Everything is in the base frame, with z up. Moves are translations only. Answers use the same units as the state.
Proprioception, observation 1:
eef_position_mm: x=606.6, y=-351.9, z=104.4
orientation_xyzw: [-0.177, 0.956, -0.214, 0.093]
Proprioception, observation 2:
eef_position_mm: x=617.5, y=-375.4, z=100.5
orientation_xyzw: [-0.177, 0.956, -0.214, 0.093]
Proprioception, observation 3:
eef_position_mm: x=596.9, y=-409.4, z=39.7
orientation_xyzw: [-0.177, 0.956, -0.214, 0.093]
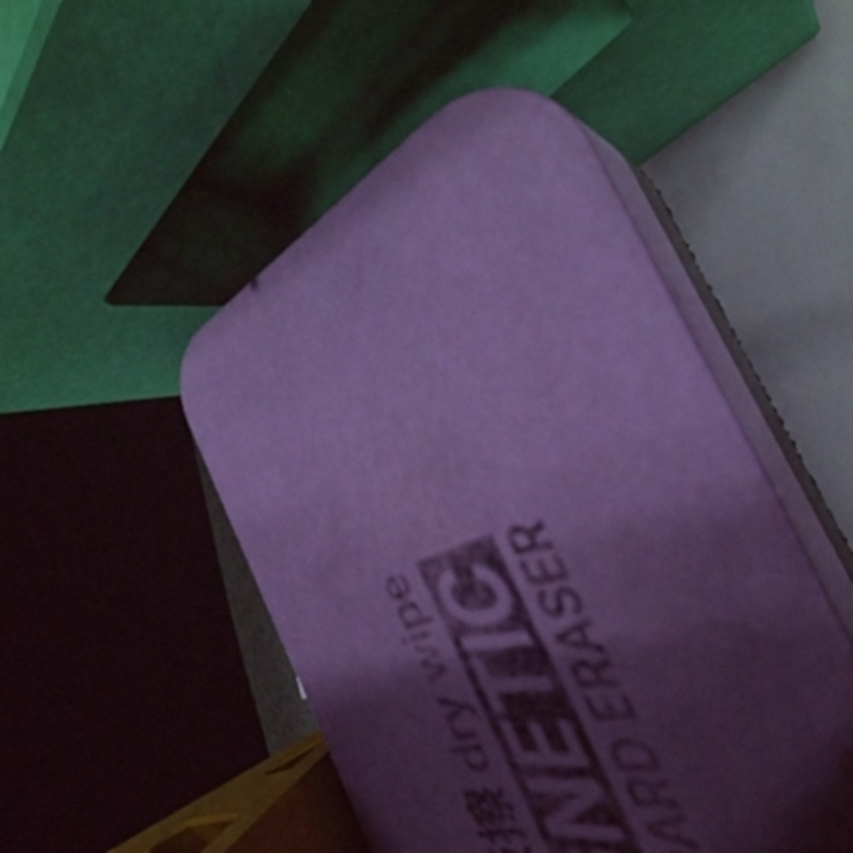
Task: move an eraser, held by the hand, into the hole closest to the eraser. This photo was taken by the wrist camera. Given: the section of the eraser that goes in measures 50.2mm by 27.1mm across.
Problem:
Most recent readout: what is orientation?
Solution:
[-0.177, 0.956, -0.214, 0.093]
